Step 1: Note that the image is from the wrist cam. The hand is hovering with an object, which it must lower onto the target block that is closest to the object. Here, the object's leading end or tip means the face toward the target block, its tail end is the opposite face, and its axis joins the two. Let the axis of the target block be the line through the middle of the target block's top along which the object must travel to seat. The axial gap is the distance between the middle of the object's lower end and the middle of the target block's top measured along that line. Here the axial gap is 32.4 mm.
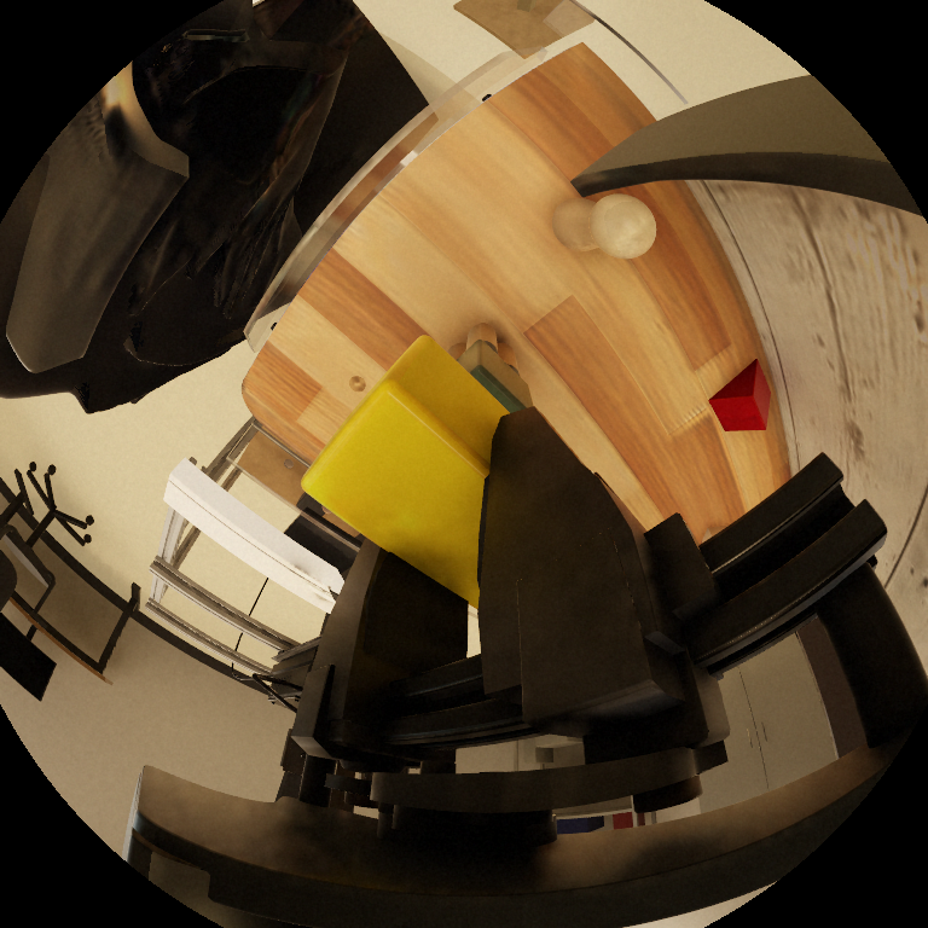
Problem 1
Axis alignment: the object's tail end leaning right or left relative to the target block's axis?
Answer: Left

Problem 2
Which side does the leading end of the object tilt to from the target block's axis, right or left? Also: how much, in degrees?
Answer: Right, 3°

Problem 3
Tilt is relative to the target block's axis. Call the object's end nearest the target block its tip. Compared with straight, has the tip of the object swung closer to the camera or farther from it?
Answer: farther

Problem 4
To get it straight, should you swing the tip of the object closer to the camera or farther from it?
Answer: closer

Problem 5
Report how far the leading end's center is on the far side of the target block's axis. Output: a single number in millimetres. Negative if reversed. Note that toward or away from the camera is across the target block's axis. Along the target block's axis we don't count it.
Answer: -9

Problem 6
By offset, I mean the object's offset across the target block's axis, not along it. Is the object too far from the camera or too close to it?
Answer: Too close to the camera, by 9 mm.

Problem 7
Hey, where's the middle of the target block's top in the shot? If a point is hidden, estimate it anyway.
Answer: [478, 421]

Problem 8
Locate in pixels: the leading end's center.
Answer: [479, 459]

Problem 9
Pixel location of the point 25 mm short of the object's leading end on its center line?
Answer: [470, 533]

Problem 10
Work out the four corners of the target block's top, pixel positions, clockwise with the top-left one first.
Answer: [417, 421], [480, 364], [540, 422], [477, 470]

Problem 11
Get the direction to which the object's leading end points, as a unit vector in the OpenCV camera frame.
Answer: [0.10, -0.56, 0.82]

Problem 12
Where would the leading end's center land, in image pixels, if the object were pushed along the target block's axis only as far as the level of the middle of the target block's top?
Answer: [479, 398]

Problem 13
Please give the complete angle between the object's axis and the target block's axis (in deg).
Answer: 4°
